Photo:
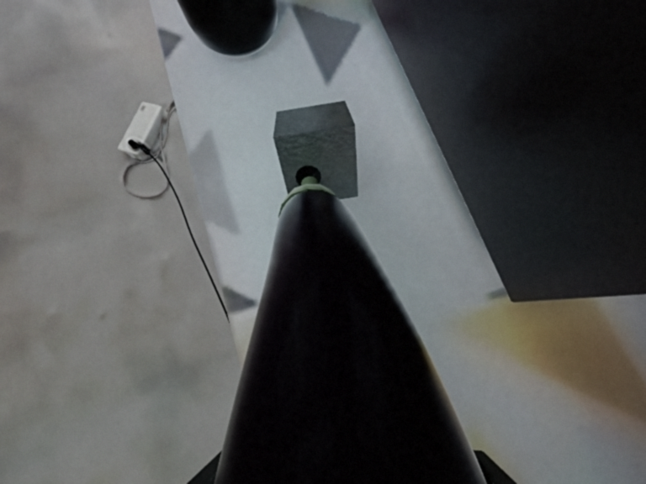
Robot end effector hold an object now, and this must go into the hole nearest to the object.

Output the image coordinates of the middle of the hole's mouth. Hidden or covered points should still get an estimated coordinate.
[308, 177]

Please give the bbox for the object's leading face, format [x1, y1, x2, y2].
[301, 176, 318, 191]

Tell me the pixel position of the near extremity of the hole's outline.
[307, 165]

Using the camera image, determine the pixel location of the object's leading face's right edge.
[318, 183]

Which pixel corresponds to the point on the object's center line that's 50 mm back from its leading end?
[314, 261]

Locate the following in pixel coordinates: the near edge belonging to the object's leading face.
[309, 176]

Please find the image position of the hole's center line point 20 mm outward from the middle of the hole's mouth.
[310, 201]

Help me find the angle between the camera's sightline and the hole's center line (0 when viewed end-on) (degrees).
30 degrees

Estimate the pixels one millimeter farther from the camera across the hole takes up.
1.8

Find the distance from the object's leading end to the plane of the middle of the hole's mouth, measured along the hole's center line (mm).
1.5 mm

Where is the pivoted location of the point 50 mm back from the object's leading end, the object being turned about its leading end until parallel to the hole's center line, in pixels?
[315, 259]

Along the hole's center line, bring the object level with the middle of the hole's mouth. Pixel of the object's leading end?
[309, 182]

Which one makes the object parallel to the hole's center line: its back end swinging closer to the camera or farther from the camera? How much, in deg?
Closer, 1 degree

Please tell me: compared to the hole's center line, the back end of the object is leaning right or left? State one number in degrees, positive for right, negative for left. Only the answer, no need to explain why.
-1

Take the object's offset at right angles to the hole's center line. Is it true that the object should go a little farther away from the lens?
No

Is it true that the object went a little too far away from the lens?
Yes

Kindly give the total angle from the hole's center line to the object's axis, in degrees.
1 degree
